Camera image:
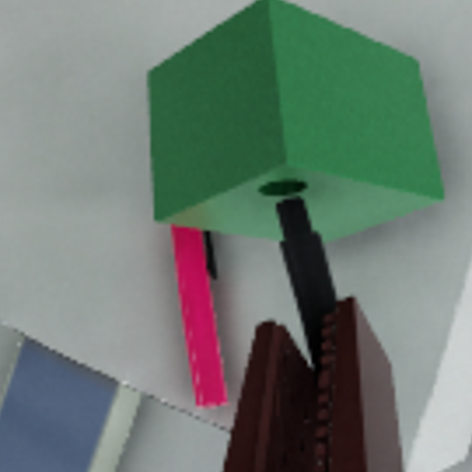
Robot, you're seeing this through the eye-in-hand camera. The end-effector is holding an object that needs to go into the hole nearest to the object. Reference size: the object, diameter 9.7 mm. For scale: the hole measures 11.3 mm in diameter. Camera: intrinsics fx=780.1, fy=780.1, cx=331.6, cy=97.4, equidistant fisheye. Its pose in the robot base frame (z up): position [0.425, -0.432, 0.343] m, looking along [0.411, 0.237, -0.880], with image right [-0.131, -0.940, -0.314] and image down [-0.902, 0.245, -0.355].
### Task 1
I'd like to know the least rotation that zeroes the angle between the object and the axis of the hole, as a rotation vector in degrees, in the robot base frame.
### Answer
[0, 1, -8]
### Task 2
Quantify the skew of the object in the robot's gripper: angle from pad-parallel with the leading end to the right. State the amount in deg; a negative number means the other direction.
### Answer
-2.1
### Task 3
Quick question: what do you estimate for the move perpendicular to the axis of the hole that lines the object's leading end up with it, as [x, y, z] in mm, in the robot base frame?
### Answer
[0.0, 0.4, 2.3]
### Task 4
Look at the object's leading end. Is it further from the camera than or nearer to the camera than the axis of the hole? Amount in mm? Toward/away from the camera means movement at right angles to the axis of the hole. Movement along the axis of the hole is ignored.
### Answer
Can't tell exactly from this view: somewhere between 6 mm nearer and 5 mm further. A closer look or another angle would help.
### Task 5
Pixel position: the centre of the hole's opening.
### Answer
(282, 188)
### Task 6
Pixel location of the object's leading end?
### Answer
(289, 203)
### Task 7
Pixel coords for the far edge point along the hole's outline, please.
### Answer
(283, 195)
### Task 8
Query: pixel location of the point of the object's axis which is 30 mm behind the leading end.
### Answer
(324, 327)
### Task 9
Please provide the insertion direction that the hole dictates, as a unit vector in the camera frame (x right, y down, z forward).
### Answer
[-0.13, -0.90, 0.41]
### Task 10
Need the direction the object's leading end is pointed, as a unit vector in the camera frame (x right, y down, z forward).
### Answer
[-0.27, -0.87, 0.42]
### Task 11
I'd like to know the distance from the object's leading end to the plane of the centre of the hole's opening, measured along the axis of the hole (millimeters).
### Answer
3 mm
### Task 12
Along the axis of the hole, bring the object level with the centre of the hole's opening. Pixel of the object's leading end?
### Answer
(288, 190)
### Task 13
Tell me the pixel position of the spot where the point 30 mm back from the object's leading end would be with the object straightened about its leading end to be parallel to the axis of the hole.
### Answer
(305, 332)
